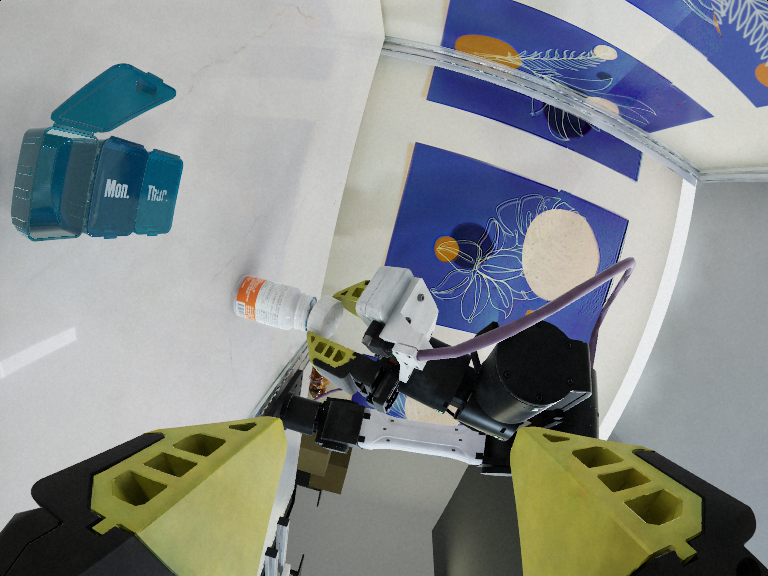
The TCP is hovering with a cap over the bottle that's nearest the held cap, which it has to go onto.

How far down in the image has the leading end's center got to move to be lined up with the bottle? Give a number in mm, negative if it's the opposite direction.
1

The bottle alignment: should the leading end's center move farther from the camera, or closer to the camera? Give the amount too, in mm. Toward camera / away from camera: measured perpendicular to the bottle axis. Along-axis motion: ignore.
Hard to tell from this view: somewhere between 12 mm closer and 9 mm farther. A closer look or another angle would help.

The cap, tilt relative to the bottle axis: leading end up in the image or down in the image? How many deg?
up, 11.4°

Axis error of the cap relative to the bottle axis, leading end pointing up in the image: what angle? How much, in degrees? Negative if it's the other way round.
11.4

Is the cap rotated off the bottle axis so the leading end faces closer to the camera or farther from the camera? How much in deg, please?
farther, 14.8°

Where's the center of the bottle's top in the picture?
(311, 314)

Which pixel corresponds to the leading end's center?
(319, 314)

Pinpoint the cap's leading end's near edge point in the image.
(310, 311)

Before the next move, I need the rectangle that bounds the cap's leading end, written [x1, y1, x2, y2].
[306, 294, 331, 334]

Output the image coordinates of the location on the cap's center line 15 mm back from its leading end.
(332, 321)

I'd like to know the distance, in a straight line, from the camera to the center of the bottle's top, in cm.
32.5 cm

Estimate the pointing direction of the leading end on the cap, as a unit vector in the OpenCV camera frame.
[-0.88, -0.39, 0.28]

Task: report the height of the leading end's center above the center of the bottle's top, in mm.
8 mm

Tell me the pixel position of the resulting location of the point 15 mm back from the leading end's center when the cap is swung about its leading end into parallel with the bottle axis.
(334, 318)

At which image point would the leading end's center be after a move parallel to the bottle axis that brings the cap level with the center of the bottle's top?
(311, 312)
